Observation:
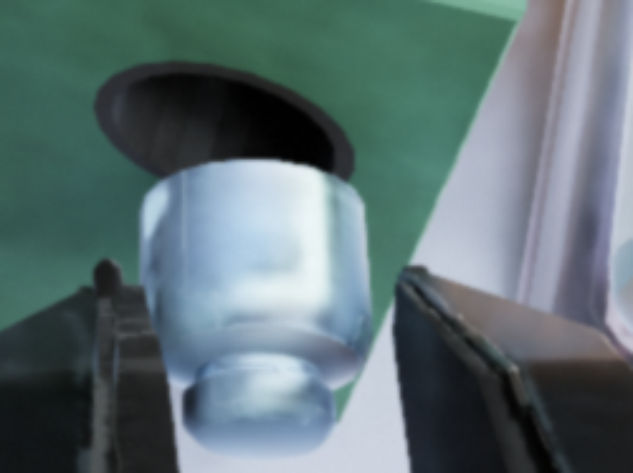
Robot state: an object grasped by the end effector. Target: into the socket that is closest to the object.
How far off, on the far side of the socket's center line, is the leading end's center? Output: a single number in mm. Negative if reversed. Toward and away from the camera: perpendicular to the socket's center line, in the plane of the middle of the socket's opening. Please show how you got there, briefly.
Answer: Leading end at (252, 211), socket at (222, 138)
Gap along the axis ≈ 7.8 mm
Pushed straight in, it lands at (273, 128)
Its miss has a component of 22.8 px to the near side
Scale that way ≈ 6.16 px/mm
Offset = 22.8 / 6.16 = 3.7 mm
Final answer: -3.7

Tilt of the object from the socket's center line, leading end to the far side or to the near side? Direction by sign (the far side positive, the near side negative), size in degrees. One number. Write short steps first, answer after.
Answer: If it were straight, the object would be seen about 63° from end-on
It's seen about 62° from end-on
Its rear end leans 63 - 62 = 1° to the near side, so its leading end points to the far side
Final answer: 1

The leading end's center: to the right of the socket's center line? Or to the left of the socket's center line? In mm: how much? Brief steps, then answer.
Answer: Leading end at (252, 211), socket at (222, 138)
Gap along the axis ≈ 7.8 mm
Pushed straight in, it lands at (273, 128)
Its miss has a component of 46.3 px right
Scale that way ≈ 12.23 px/mm
Offset = 46.3 / 12.23 = 3.8 mm
Final answer: 3.8 mm right

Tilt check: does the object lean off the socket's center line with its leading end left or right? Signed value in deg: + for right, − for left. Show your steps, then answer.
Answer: Leading end at (252, 211)
10 mm back along its center line: (256, 330)
If it were straight, that would be at (222, 327)
The difference has a component of 33.3 px right
At about 13.53 px/mm, that's 33.3 / 13.53 = 2.5 mm
Its rear end leans asin(2.5 / 10) = 14° that way, so its leading end points left
Final answer: -14

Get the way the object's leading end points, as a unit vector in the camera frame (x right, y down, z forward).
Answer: [0.01, -0.85, 0.53]
